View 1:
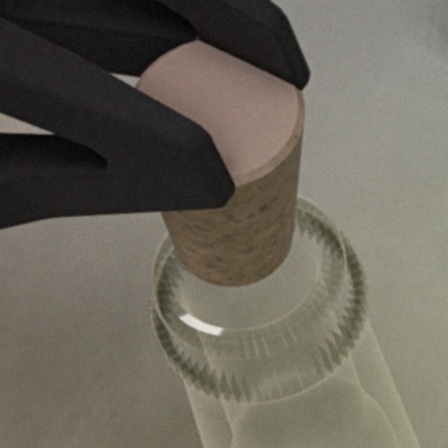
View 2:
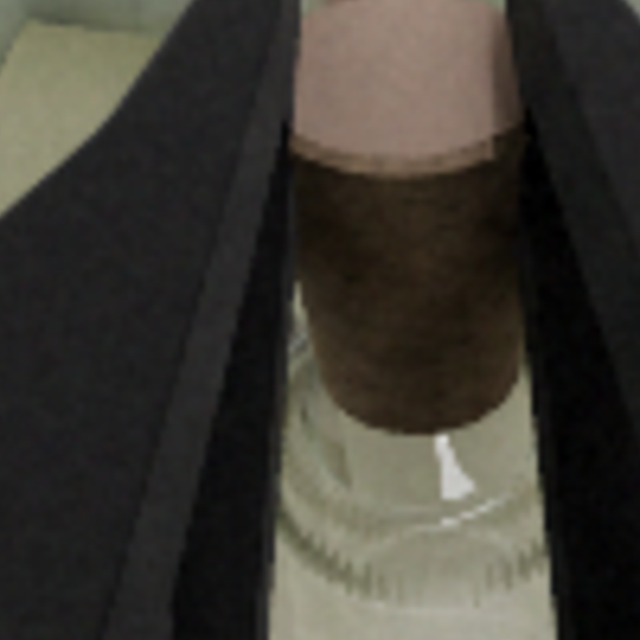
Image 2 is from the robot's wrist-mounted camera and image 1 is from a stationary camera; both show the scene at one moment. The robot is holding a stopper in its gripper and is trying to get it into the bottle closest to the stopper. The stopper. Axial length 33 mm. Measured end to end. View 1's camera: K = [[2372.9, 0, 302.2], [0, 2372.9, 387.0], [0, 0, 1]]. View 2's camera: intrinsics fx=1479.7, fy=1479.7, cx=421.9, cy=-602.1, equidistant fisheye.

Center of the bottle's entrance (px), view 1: [244, 261]
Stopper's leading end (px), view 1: [233, 237]
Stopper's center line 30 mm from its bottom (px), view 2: [406, 104]
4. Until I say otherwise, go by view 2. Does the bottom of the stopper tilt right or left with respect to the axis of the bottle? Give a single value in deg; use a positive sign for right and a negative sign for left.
-1
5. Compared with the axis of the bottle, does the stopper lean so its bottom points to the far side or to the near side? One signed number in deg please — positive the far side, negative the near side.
-9
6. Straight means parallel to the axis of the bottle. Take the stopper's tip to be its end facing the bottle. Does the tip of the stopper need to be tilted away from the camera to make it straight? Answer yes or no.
yes
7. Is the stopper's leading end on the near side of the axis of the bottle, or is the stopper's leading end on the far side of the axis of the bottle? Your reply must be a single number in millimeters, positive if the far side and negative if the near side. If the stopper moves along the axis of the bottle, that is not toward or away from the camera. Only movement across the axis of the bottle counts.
0
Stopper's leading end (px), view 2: [420, 370]
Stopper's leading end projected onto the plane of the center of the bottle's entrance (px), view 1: [242, 260]
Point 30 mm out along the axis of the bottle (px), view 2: [406, 195]
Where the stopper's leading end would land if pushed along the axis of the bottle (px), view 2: [423, 404]
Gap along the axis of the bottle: 6 mm
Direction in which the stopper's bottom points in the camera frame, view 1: [0.04, 0.44, 0.90]
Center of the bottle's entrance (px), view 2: [423, 400]
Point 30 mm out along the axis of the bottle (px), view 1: [200, 135]
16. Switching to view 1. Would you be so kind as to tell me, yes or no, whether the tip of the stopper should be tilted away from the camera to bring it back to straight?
No
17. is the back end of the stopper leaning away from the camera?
no
